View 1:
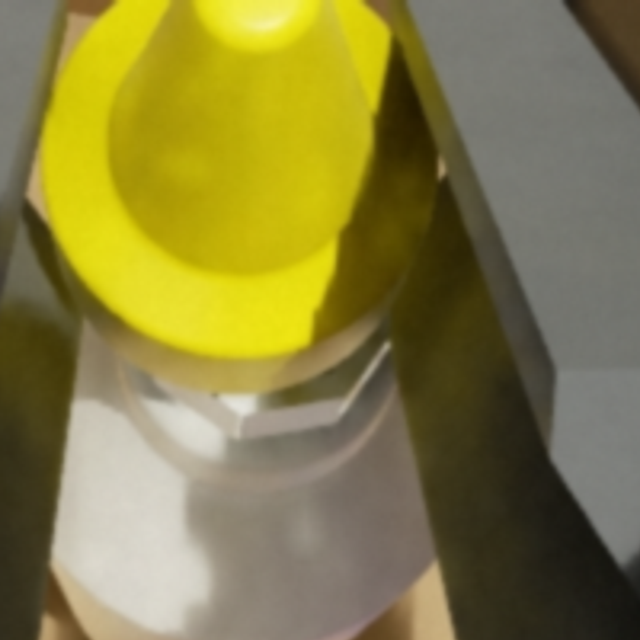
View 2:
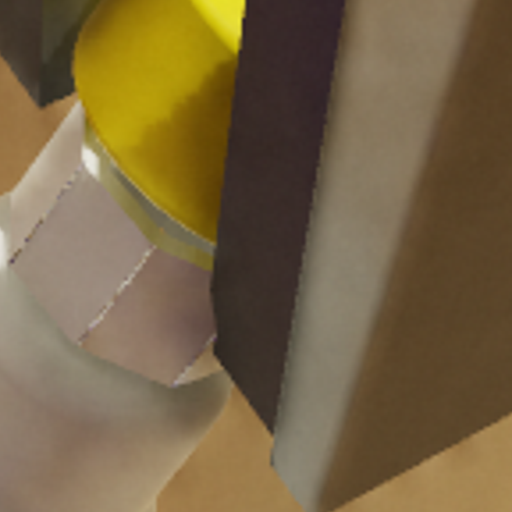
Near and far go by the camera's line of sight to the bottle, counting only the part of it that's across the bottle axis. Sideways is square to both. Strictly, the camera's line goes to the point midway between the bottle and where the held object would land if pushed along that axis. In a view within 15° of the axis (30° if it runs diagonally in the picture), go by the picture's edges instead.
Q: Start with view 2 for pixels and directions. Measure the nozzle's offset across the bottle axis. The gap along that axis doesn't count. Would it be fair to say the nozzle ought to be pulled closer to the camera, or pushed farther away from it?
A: pulled

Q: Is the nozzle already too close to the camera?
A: No
